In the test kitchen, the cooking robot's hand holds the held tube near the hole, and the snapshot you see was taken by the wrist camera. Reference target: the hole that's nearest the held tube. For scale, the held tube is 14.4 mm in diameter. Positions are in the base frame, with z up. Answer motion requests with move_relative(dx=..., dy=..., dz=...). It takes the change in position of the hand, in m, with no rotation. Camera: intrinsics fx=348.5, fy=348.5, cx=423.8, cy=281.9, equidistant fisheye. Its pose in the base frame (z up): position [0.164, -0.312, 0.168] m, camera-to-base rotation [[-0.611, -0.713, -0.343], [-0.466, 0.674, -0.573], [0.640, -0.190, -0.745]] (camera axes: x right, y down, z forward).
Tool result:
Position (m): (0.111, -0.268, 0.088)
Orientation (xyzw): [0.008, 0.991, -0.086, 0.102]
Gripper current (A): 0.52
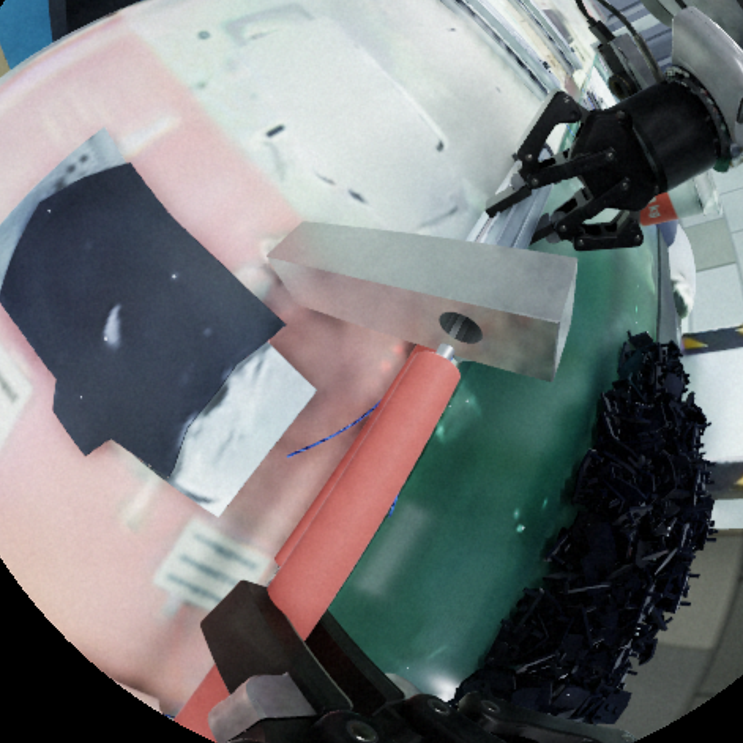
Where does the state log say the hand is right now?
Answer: (0.111, -0.268, 0.088)

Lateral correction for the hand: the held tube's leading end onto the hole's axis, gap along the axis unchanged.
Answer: move_relative(dx=-0.002, dy=0.000, dz=-0.002)

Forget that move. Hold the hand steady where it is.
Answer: move_relative(dx=0.000, dy=0.000, dz=0.000)
